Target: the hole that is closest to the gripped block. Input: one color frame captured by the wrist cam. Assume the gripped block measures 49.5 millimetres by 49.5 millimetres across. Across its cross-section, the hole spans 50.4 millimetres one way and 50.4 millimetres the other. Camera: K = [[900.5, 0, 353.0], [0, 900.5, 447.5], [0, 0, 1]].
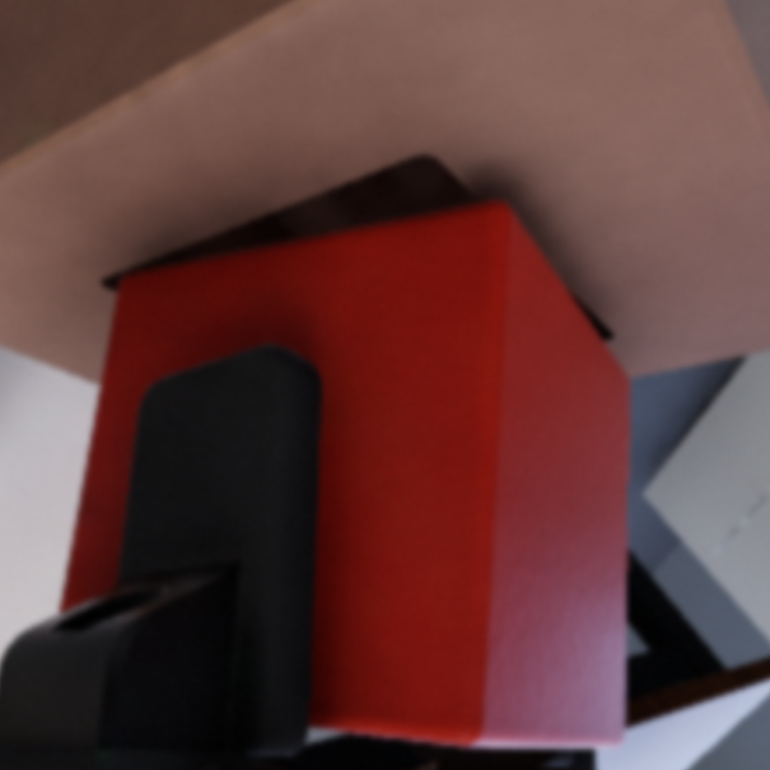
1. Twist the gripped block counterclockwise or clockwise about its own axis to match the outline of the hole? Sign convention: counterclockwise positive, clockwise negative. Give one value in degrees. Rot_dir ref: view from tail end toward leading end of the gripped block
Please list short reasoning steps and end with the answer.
Across its leading end, its midline runs from (238, 346) to (581, 300)
Matched to the hole, that would run from (250, 354) to (573, 290)
So it's rolled about 7° clockwise
Final answer: 7
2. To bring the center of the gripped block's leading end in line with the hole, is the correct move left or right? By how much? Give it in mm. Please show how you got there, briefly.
Leading end at (391, 326), hole at (366, 311)
Gap along the axis ≈ 3.9 mm
Pushed straight in, it lands at (392, 299)
Its miss has a component of 25.5 px right
Scale that way ≈ 7.55 px/mm
Offset = 25.5 / 7.55 = 3.4 mm
Final answer: Left, 3.4 mm
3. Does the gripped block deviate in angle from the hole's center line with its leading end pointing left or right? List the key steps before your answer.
Leading end at (391, 326)
30 mm back along its center line: (370, 556)
If it were straight, that would be at (385, 555)
The difference has a component of 14.4 px left
At about 8.36 px/mm, that's 14.4 / 8.36 = 1.7 mm
Its tail end leans asin(1.7 / 30) = 3° that way, so its leading end points right
Final answer: Right
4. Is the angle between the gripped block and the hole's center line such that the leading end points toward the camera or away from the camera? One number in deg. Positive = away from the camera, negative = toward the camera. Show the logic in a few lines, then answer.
If it were straight, the gripped block would be seen about 64° from end-on
It's seen about 67° from end-on
Its tail end leans 67 - 64 = 3° away from the camera, so its leading end points toward the camera
Final answer: -3
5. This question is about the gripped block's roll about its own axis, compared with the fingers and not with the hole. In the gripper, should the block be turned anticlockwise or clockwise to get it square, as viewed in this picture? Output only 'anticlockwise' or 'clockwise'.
anticlockwise
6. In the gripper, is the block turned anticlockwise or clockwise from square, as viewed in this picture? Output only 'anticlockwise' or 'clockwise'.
clockwise
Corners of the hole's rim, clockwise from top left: (94, 282), (429, 150), (617, 338), (331, 402)
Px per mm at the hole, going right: 7.4
